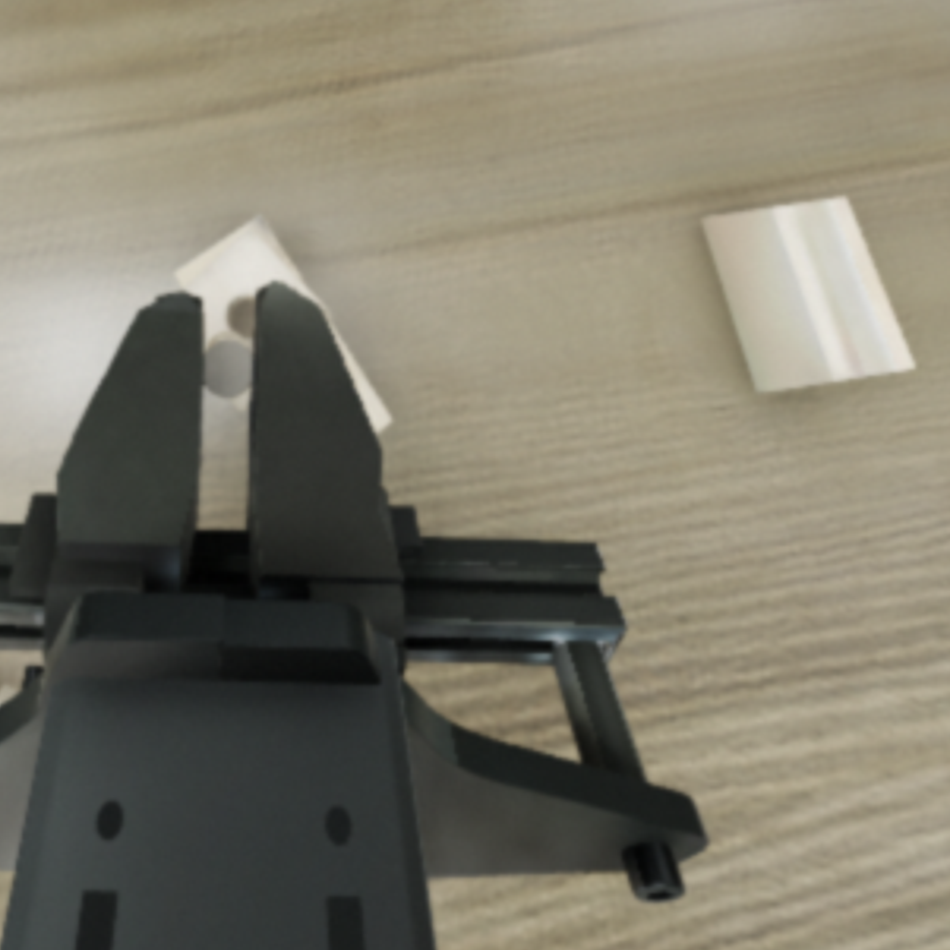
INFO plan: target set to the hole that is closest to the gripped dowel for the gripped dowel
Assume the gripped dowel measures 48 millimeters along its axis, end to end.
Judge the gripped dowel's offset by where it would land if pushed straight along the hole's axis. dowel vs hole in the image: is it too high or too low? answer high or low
low
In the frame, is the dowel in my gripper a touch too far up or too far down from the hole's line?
down
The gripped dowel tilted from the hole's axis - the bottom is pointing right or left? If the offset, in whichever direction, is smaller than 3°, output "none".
none
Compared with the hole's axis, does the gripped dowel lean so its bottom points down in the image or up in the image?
Up
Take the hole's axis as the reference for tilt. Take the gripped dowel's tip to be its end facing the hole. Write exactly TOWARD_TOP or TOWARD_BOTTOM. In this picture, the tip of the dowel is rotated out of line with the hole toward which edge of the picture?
TOWARD_TOP
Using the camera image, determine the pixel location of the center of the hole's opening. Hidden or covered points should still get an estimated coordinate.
[246, 316]
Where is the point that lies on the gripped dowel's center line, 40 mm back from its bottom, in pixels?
[227, 364]
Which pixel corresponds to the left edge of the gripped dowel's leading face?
[207, 352]
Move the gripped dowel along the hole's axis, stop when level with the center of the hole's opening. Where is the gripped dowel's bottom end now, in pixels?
[227, 352]
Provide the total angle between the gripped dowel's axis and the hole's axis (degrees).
3°
